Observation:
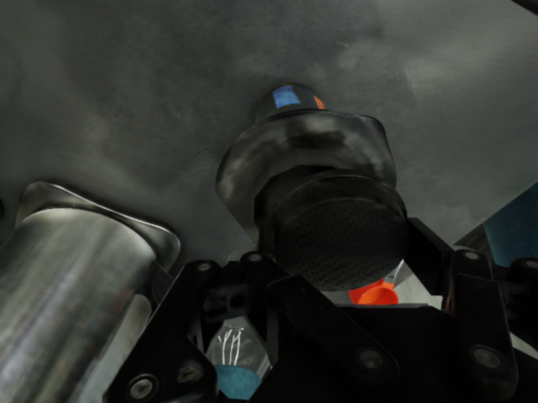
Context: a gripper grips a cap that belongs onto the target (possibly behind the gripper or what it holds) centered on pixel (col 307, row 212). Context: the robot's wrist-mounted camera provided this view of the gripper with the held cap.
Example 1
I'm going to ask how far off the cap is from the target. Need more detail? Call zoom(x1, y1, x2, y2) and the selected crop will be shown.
zoom(160, 30, 470, 340)
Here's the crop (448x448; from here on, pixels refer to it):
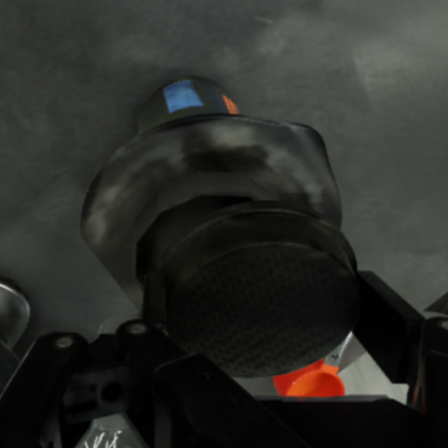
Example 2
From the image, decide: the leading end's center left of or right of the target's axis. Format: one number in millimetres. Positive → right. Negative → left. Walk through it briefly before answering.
Leading end at (252,283), target at (213,263)
Gap along the axis ≈ 4.6 mm
Pushed straight on, it lands at (250,275)
Its miss has a component of 33.0 px right
Scale that way ≈ 2.65 px/mm
Offset = 33.0 / 2.65 = 12.5 mm
Final answer: 12.5
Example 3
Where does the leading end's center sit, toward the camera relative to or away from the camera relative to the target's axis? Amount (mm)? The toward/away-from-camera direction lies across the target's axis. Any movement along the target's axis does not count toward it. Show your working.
Leading end at (252,283), target at (213,263)
Gap along the axis ≈ 4.6 mm
Pushed straight on, it lands at (250,275)
Its miss has a component of 20.1 px away from the camera
Scale that way ≈ 1.99 px/mm
Offset = 20.1 / 1.99 = 10.1 mm
Final answer: 10.1 mm away
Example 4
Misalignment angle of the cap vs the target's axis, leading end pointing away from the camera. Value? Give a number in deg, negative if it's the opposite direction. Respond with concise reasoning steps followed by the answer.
If it were straight, the cap would be seen about 43° from end-on
It's seen about 44° from end-on
Its back end leans 44 - 43 = 1° away from the camera, so its leading end points toward the camera
Final answer: -1
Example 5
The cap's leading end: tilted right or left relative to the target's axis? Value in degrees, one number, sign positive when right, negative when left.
1
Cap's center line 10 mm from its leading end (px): (257,302)
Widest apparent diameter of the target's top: 168 px
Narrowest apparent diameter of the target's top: 130 px
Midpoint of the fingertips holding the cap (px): (252,286)
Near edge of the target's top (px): (195,192)
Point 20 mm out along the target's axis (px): (220,299)
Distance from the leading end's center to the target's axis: 16.0 mm
